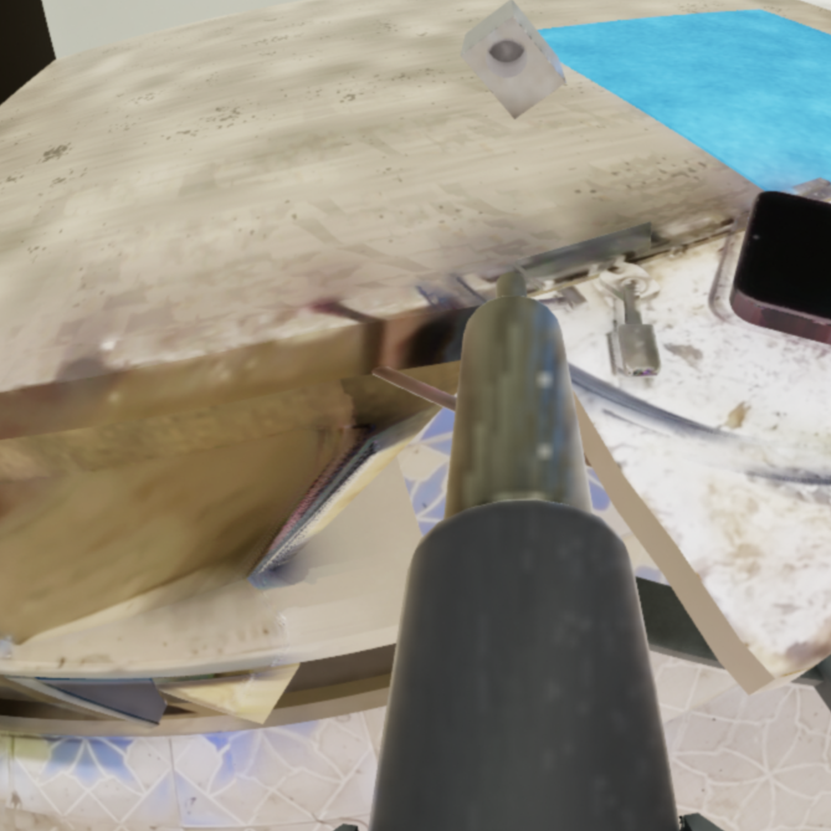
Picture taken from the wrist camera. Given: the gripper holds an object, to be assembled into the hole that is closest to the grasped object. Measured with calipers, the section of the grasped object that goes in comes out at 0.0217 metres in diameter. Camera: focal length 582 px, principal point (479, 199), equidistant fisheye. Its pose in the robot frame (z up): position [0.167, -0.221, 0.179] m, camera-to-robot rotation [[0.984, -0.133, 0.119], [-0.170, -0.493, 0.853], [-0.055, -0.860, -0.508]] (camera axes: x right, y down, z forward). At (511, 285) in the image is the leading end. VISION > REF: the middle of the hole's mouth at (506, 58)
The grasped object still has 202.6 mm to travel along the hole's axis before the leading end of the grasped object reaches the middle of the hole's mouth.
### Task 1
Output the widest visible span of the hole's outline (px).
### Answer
41 px

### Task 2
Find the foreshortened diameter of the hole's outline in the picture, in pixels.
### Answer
39 px

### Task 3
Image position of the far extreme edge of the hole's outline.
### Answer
(507, 77)

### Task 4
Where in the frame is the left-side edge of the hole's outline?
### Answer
(485, 58)

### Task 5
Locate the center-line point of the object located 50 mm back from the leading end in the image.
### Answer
(515, 402)

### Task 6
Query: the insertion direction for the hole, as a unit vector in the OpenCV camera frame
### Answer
[0.04, -0.51, 0.86]

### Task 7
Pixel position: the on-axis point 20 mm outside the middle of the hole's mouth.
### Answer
(506, 68)

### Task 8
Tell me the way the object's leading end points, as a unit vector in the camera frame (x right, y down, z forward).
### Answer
[0.03, -0.31, 0.95]

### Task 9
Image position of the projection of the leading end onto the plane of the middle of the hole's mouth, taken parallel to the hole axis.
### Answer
(507, 58)

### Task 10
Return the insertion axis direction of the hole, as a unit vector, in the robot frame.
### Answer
[0.21, 0.98, 0.00]

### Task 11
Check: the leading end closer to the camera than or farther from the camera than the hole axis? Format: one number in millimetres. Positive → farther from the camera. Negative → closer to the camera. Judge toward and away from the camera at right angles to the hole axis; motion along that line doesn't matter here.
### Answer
0.1

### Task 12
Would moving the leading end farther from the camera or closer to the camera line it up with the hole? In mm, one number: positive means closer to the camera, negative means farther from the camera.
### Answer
0.1

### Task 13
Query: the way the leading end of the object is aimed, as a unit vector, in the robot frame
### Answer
[0.19, 0.96, -0.22]

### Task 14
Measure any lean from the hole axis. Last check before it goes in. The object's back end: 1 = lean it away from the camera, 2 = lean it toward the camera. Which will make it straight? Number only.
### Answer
1

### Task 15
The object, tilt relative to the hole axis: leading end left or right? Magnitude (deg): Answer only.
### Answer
Left, 1 degree
